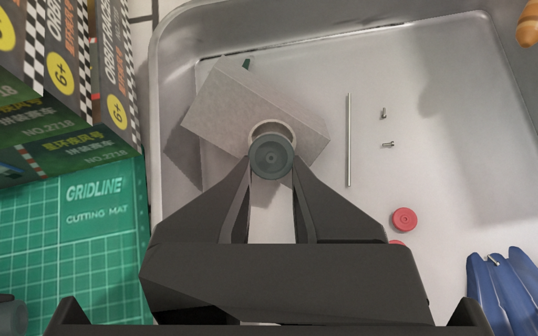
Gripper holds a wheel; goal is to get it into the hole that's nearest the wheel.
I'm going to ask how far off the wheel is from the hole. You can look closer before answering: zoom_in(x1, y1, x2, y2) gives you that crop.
zoom_in(240, 100, 340, 200)
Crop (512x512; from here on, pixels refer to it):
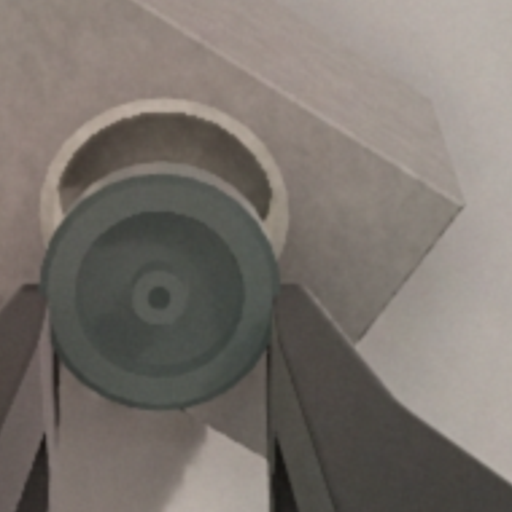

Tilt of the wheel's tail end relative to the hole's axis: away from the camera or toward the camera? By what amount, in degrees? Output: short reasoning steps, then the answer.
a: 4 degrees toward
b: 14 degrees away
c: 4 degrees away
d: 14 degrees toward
Leading end at [161, 274]
10 mm back along its center line: [159, 293]
If it were straight, that would be at [159, 320]
The difference has a component of 26.0 px toward the camera
At about 10.28 px/mm, that's 26.0 / 10.28 = 2.5 mm
Its tail end leans asin(2.5 / 10) = 14° that way, so its leading end points away from the camera
So: d

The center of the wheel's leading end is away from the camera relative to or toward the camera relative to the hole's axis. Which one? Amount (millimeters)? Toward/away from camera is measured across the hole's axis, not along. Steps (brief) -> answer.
Leading end at [161, 274], hole at [163, 216]
Gap along the axis ≈ 14.2 mm
Pushed straight in, it lands at [164, 216]
Its miss has a component of 0.4 px toward the camera
Scale that way ≈ 9.3 px/mm
Offset = 0.4 / 9.3 = 0.0 mm
So: 0.0 mm

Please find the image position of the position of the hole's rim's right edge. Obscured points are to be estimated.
[274, 221]

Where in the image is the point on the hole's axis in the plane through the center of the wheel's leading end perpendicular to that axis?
[161, 275]
